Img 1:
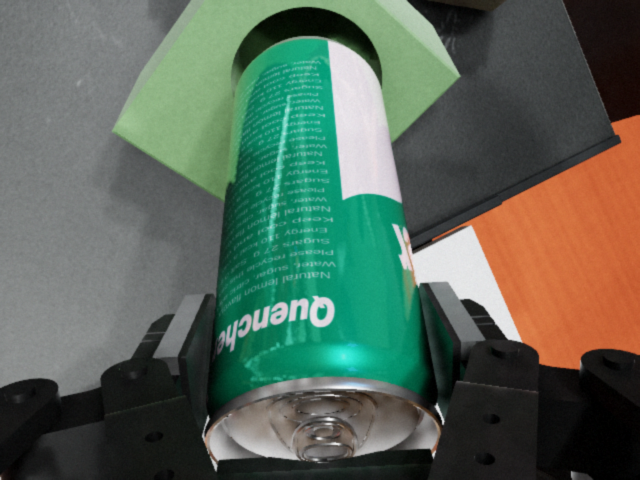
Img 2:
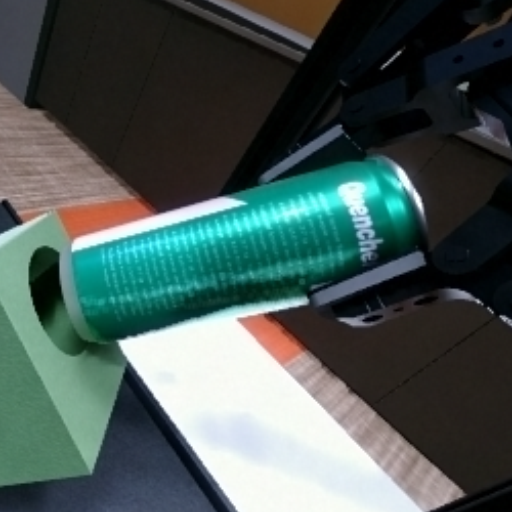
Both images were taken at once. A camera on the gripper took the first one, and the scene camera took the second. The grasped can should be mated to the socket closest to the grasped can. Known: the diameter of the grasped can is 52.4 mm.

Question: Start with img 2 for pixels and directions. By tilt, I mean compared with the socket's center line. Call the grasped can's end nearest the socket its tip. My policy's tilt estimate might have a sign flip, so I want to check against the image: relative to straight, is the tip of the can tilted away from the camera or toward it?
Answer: The tip is tilted toward the camera.
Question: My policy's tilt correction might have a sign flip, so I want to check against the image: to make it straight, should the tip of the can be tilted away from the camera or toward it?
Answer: The tip should be tilted away from the camera.
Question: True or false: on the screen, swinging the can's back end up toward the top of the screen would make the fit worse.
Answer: False
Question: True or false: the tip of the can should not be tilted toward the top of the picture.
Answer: True
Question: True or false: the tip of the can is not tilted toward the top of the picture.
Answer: False
